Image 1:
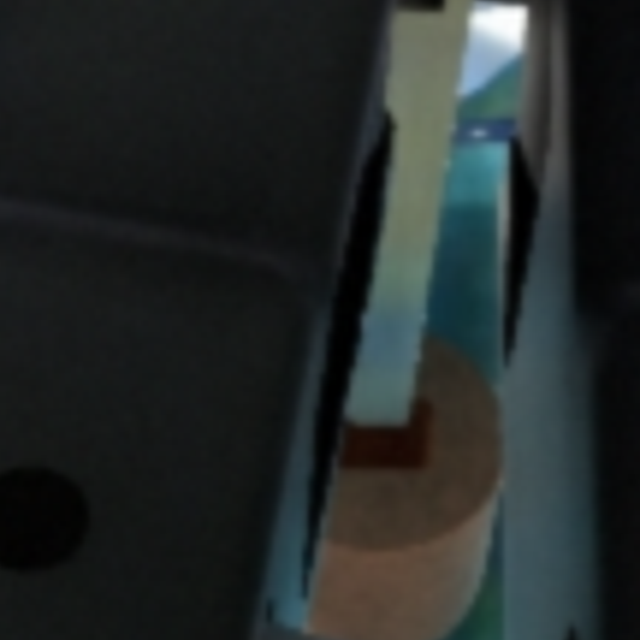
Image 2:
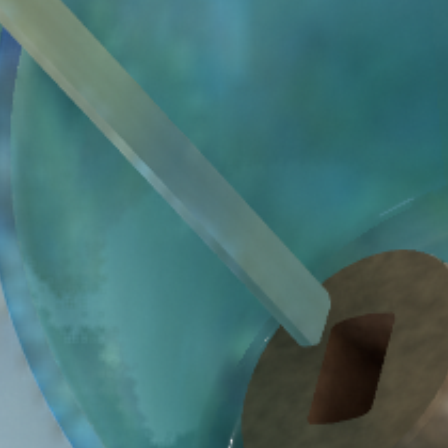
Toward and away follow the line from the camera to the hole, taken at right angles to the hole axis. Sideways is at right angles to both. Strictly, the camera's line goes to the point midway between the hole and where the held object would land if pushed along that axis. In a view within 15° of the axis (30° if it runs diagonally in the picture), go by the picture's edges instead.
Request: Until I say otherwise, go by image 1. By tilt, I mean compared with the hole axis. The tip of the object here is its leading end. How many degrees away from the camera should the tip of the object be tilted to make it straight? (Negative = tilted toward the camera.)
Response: -9.0°
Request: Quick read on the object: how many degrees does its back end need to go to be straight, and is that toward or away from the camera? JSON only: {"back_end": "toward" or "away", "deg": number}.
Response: {"back_end": "away", "deg": 9.0}
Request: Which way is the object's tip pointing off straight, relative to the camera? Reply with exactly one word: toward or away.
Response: away
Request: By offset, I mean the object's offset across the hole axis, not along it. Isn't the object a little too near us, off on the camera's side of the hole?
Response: Yes
